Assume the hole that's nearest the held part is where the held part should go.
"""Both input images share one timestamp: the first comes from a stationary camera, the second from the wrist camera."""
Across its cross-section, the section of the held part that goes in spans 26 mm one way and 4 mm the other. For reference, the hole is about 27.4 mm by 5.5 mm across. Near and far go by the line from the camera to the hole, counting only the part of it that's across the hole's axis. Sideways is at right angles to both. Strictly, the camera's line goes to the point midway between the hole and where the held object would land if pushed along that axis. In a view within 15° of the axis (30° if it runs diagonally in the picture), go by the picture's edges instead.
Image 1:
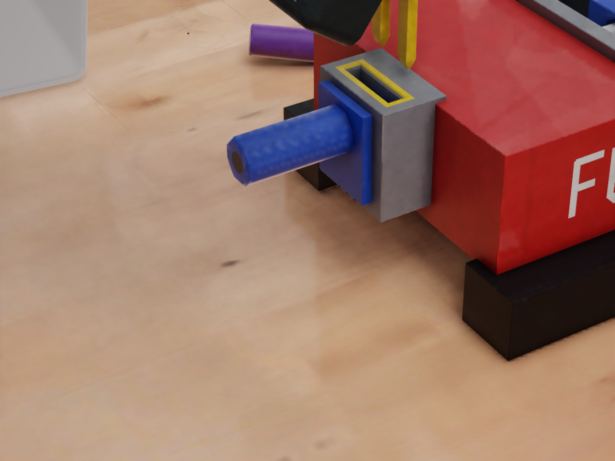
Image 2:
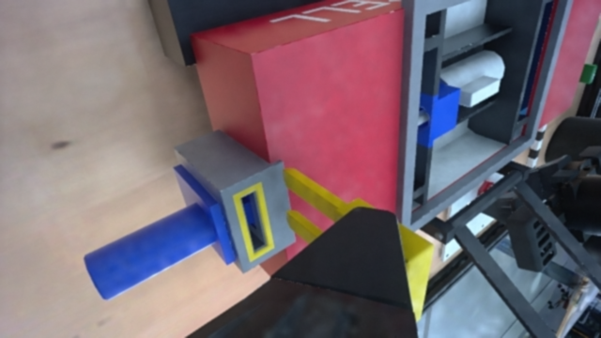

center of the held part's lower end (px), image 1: (393, 54)
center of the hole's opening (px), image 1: (374, 82)
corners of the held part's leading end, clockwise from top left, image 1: (373, 41), (379, 39), (412, 68), (406, 70)
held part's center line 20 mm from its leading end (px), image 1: (394, 5)
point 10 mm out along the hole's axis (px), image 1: (374, 57)
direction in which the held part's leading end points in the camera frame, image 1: [0.01, 0.82, 0.57]
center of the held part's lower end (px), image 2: (286, 194)
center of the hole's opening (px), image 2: (255, 223)
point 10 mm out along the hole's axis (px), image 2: (269, 237)
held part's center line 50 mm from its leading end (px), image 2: (385, 270)
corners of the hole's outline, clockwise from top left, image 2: (240, 198), (256, 190), (268, 246), (254, 254)
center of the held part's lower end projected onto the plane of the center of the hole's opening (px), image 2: (281, 191)
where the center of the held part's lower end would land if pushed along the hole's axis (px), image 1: (392, 63)
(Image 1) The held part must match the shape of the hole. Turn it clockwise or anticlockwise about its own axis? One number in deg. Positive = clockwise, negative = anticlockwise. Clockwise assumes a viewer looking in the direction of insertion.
-4
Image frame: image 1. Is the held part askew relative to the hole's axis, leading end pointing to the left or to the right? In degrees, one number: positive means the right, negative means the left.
0
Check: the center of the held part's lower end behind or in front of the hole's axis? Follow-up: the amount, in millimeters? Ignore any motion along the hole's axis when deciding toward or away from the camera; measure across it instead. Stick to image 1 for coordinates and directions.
behind, 14.7 mm
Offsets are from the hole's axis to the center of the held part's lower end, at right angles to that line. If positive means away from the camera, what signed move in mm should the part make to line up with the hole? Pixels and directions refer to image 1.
-14.7 mm
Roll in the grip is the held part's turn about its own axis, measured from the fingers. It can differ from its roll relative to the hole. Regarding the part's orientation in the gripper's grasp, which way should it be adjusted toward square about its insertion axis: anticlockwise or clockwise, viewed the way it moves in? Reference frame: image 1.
Anticlockwise
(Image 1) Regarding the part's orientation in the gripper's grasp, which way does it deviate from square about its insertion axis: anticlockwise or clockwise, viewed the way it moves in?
Clockwise
